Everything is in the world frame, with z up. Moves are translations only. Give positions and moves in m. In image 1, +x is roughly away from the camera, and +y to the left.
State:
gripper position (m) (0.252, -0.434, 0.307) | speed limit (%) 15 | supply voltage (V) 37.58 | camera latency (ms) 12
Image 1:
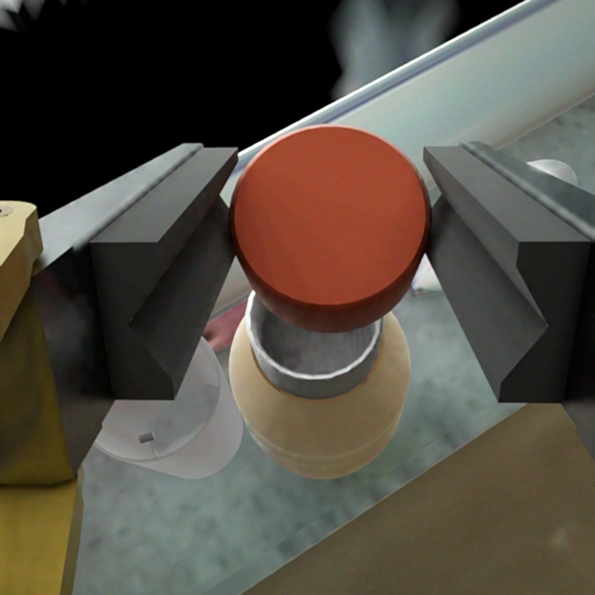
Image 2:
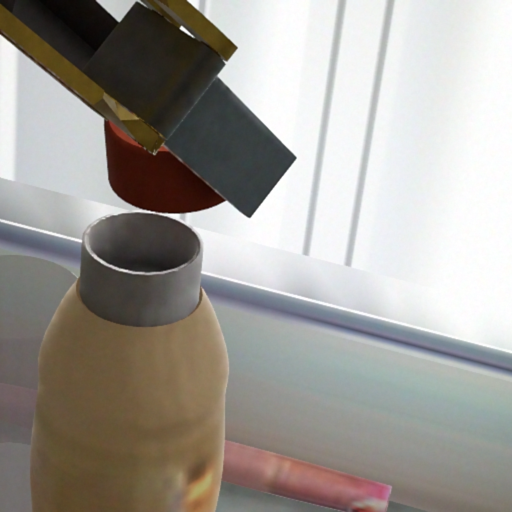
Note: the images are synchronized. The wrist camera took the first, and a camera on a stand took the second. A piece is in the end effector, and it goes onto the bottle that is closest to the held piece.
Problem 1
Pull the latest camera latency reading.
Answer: 12 ms
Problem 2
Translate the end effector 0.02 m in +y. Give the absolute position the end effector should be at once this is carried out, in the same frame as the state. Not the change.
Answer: (0.252, -0.414, 0.307)
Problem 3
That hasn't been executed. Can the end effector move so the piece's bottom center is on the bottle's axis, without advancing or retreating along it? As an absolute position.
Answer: (0.244, -0.431, 0.307)
